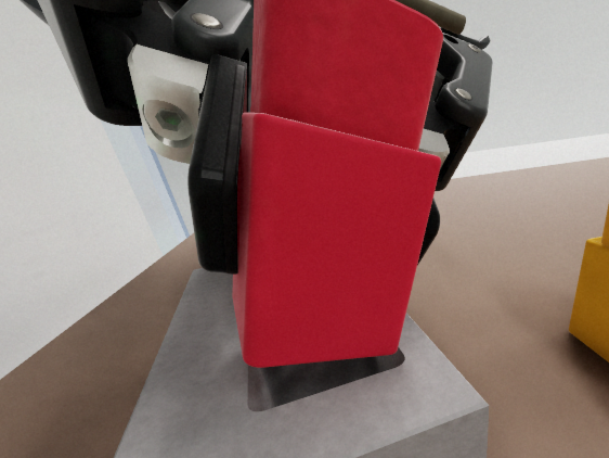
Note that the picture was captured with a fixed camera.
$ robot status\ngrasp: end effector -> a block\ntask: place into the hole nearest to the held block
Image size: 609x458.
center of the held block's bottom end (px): (311, 322)
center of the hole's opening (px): (319, 345)
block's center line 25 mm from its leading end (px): (325, 210)
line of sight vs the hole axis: 57°
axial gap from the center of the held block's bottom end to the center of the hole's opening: 7.3 mm
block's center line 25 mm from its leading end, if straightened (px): (281, 210)
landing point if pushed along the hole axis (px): (318, 349)
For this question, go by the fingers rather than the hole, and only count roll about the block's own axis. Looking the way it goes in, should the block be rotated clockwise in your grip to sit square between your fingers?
Yes
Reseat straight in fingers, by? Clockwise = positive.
+7°
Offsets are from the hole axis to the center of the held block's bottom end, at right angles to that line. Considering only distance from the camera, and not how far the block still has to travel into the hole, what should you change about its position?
Move it farther from the camera
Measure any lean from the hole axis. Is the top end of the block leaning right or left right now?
Right
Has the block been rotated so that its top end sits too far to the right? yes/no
yes
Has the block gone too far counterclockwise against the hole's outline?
Yes
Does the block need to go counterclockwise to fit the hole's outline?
No
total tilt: 19°
